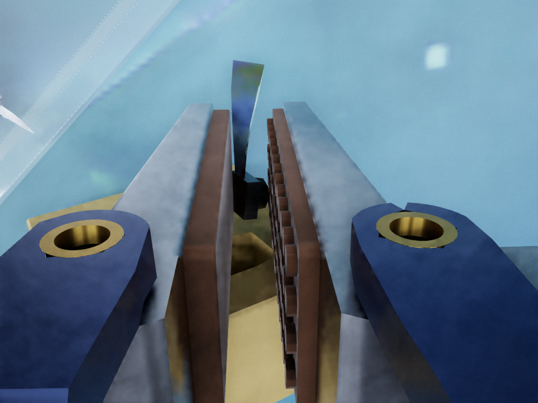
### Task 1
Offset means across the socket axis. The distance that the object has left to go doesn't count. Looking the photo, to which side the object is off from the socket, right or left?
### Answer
Right

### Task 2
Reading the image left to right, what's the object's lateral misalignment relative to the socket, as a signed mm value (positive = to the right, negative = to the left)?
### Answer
+3.0 mm

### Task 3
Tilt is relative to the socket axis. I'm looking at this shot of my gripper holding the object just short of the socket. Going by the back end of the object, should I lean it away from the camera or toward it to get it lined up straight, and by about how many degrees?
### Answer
Toward the camera, 3°

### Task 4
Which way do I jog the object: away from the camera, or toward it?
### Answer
toward

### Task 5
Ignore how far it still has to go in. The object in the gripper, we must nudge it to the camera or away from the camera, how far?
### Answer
To the camera, 7.1 mm.

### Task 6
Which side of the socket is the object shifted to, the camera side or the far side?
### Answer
The far side, 7.1 mm.

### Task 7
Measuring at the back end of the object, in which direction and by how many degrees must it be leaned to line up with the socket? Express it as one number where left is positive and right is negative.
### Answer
+11°

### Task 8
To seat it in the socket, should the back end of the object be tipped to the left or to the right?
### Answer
left

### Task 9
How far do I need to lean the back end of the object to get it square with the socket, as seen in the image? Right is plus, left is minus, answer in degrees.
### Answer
-11°
